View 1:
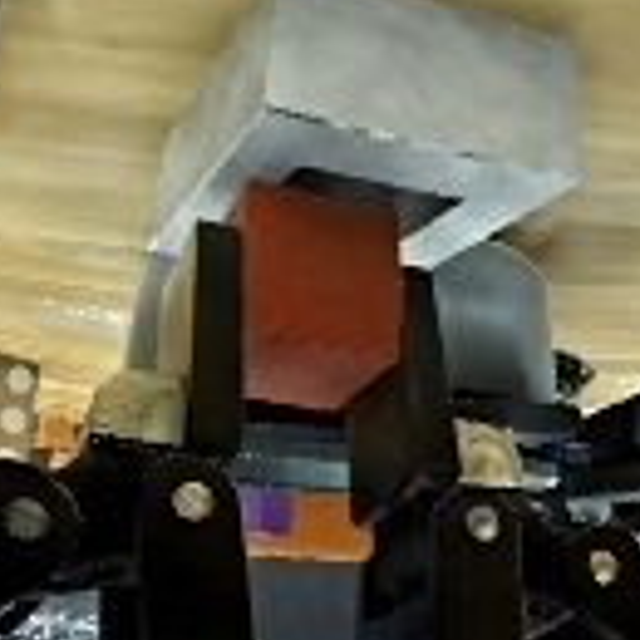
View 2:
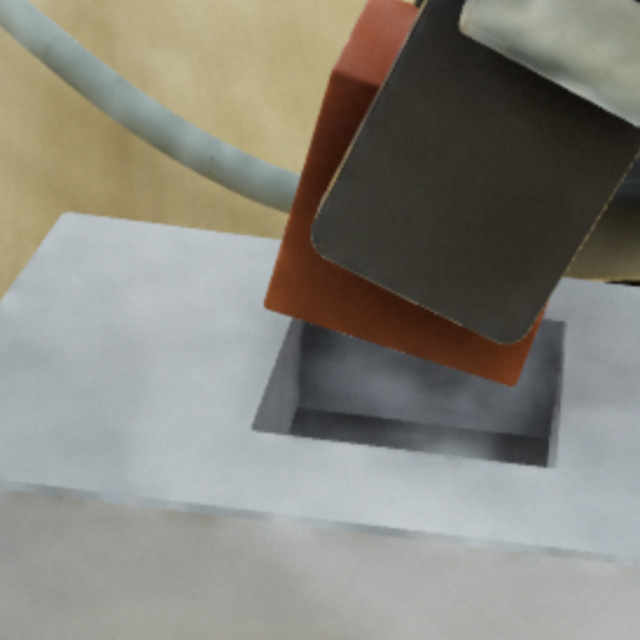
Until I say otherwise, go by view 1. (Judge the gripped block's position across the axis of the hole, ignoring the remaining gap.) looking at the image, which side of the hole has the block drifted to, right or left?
left
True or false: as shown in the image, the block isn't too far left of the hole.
False
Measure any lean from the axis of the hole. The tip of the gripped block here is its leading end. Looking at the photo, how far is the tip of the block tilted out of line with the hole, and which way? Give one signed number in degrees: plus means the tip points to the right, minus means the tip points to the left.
-3°
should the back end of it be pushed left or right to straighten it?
left
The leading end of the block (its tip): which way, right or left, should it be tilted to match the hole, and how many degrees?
Right, 3°
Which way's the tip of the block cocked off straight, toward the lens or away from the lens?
Away
